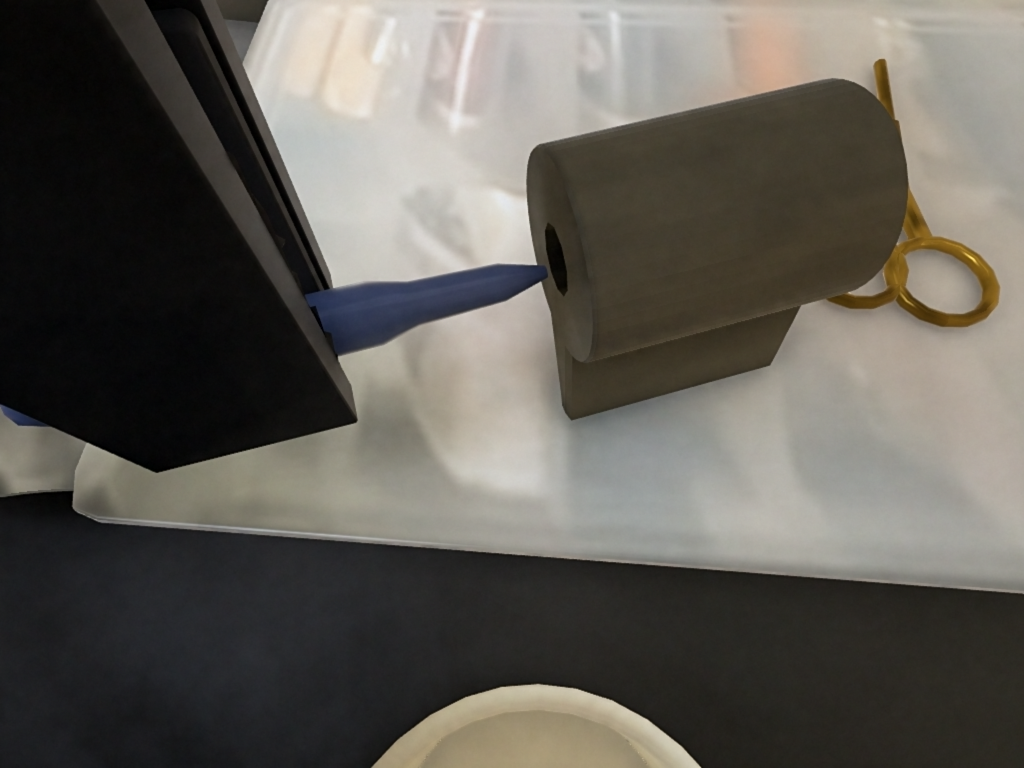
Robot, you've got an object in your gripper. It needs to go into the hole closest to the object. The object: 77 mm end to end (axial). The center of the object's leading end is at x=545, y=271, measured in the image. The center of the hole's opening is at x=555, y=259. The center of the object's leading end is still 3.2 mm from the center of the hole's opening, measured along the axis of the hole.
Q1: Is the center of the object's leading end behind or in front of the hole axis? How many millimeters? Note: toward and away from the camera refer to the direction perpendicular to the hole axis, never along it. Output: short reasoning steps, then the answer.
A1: Leading end at x=545, y=271, hole at x=555, y=259
Gap along the axis ≈ 3.2 mm
Pushed straight in, it lands at x=565, y=266
Its miss has a component of 7.4 px toward the viewer
Scale that way ≈ 1.4 px/mm
Offset = 7.4 / 1.4 = 5.3 mm
So: 5.3 mm in front

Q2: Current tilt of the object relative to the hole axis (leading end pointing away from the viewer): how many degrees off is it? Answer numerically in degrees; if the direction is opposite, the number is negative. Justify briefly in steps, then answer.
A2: If it were straight, the object would be seen about 79° from end-on
It's seen about 77° from end-on
Its rear end leans 79 - 77 = 2° toward the viewer, so its leading end points away from the viewer
So: 2
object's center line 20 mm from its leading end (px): x=421, y=301
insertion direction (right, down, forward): [0.96, -0.26, 0.09]
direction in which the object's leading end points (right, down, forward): [0.96, -0.26, 0.12]
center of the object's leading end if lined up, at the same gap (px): x=537, y=264
